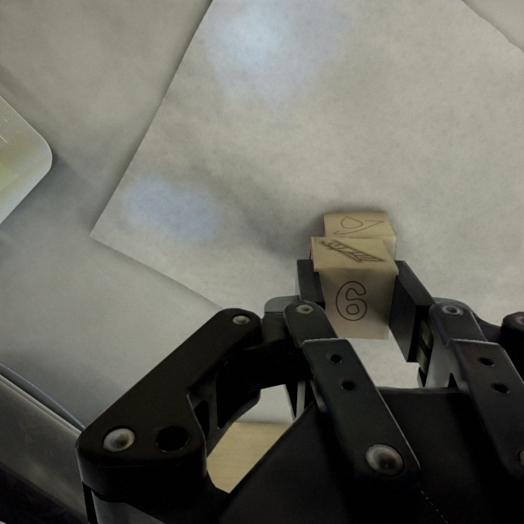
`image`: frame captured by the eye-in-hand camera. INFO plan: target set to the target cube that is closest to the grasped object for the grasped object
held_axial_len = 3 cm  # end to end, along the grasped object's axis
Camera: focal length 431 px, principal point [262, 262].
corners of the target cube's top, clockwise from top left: [325, 237], [397, 235], [392, 295], [325, 296]
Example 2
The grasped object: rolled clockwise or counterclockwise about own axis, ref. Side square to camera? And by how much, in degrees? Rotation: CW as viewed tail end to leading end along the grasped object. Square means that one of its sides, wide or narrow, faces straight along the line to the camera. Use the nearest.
clockwise, 18°
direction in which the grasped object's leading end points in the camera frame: [0.06, -0.42, 0.91]
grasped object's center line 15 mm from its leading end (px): [347, 286]
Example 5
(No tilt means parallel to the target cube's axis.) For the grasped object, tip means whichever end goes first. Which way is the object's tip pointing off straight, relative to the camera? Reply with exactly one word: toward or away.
away
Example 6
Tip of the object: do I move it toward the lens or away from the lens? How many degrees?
Toward the lens, 3°
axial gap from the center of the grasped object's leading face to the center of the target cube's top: 6 mm
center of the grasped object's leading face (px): [343, 269]
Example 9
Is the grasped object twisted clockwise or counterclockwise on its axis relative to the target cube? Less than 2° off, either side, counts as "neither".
clockwise
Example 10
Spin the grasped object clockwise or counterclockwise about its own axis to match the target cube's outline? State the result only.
counterclockwise
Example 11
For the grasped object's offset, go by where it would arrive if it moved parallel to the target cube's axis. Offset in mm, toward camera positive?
4 mm
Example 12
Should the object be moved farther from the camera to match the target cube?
Yes
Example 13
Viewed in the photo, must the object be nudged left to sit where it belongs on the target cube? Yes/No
No
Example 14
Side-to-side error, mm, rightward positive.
-7 mm
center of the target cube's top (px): [360, 267]
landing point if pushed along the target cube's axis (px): [342, 263]
